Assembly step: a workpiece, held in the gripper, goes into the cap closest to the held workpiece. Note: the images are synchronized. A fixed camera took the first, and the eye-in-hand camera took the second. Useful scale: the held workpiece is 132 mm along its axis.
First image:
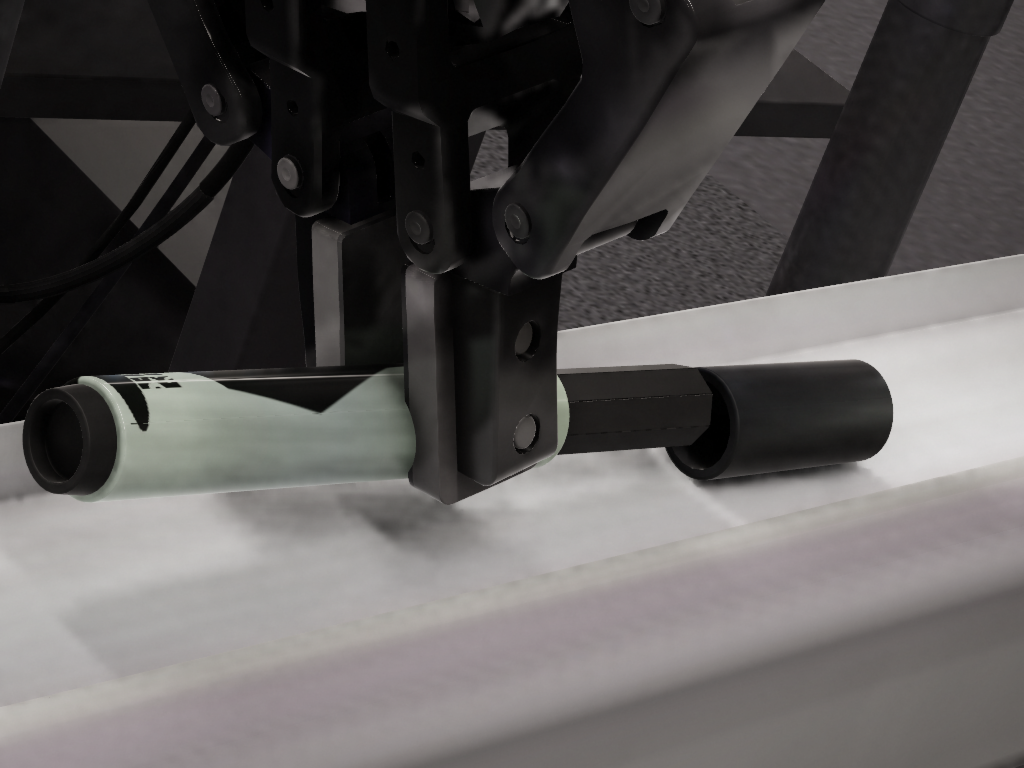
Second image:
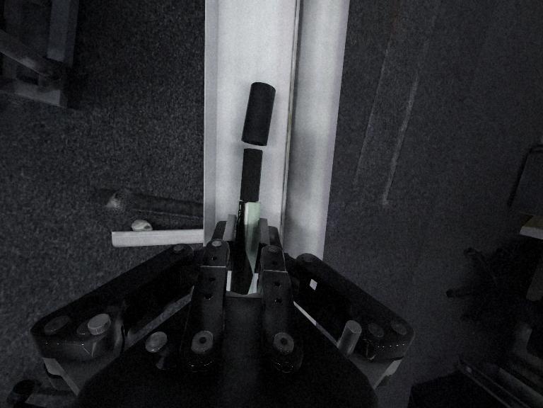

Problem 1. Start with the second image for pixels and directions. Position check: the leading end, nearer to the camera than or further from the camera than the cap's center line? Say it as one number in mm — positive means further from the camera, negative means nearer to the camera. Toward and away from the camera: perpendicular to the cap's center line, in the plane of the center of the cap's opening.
-4.0

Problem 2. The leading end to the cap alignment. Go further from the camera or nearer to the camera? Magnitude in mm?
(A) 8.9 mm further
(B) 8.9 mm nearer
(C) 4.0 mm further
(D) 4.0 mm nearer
C

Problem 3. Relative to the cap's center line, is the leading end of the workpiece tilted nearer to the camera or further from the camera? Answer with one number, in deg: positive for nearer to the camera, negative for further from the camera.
-3

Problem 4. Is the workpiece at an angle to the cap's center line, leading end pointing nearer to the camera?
no

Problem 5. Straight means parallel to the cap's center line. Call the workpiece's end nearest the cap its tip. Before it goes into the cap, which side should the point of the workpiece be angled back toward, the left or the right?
It should be angled back toward the right.

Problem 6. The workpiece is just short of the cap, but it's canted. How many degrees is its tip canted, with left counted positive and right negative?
+5°
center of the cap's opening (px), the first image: (697, 423)
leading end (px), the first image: (681, 404)
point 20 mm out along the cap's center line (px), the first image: (609, 431)
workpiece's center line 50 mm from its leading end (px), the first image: (471, 416)
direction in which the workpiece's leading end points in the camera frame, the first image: [0.68, -0.03, 0.73]
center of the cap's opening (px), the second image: (253, 143)
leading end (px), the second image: (253, 150)
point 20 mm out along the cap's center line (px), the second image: (249, 170)
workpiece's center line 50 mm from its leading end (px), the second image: (247, 219)
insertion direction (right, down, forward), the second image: [0.18, -0.98, -0.12]
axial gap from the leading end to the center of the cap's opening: 5.3 mm
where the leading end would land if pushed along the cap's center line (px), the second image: (254, 142)
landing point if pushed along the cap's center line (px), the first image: (704, 402)

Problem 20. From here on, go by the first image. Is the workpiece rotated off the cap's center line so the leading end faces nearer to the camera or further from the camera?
further

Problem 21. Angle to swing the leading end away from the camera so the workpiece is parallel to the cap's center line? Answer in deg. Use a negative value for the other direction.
-6

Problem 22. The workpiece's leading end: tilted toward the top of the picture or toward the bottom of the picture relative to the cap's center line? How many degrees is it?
down, 1°
